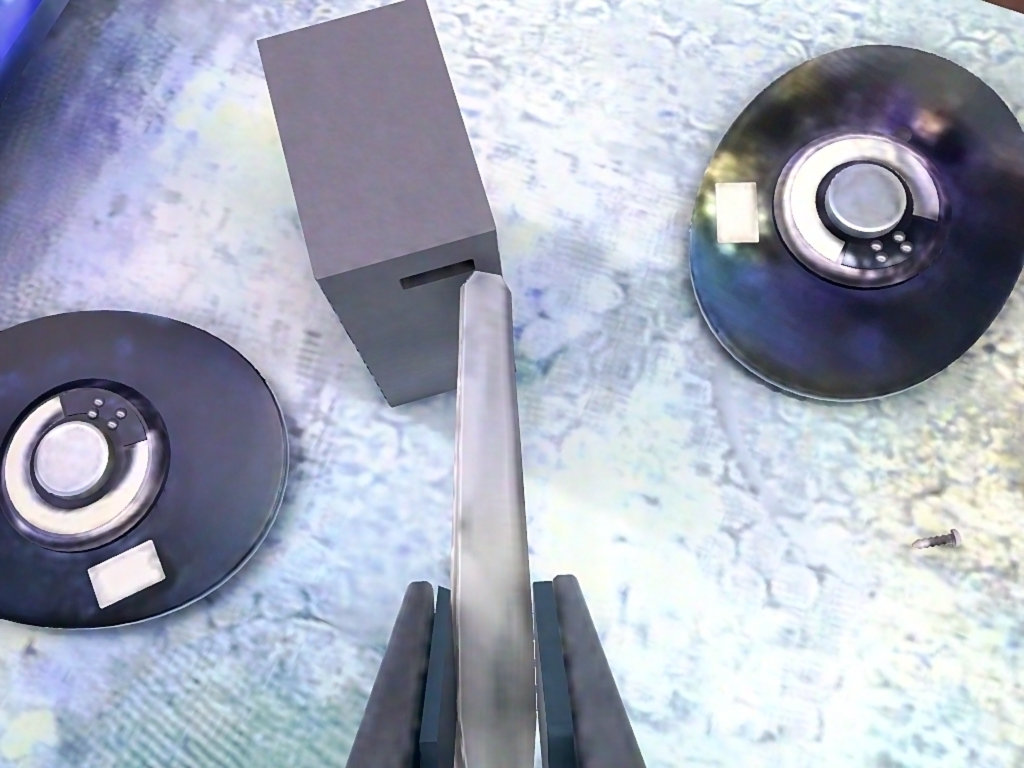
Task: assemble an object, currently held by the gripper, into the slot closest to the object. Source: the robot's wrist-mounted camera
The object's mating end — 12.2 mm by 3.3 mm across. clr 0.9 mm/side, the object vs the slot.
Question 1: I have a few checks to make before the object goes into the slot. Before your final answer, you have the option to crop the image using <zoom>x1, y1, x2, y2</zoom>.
<zoom>240, 150, 640, 550</zoom>
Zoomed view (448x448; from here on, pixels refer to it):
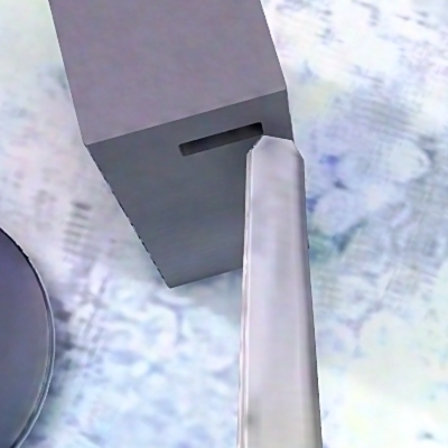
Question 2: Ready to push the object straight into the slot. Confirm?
No. Tilt the object's tail end 14° to the right, pivoting on its leading end. Twist it 29° anticlockwise, as seen from its tail end. Move the object 8 mm to the left. Then slide it straight in.
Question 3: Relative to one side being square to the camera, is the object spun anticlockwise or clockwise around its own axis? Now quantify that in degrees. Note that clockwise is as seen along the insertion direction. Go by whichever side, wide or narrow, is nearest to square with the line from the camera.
Clockwise, 25°
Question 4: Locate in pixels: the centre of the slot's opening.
(221, 139)
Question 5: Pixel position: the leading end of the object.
(275, 140)
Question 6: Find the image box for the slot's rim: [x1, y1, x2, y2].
[177, 121, 263, 157]
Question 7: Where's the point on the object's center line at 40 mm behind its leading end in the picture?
(279, 383)
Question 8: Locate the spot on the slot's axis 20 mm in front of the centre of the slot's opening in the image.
(253, 251)
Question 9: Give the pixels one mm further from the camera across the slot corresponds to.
2.6
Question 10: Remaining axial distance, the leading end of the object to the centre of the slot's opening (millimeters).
3 mm
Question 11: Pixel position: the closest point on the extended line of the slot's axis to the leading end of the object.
(225, 153)
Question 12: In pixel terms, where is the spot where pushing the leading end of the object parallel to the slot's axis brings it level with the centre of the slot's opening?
(271, 126)
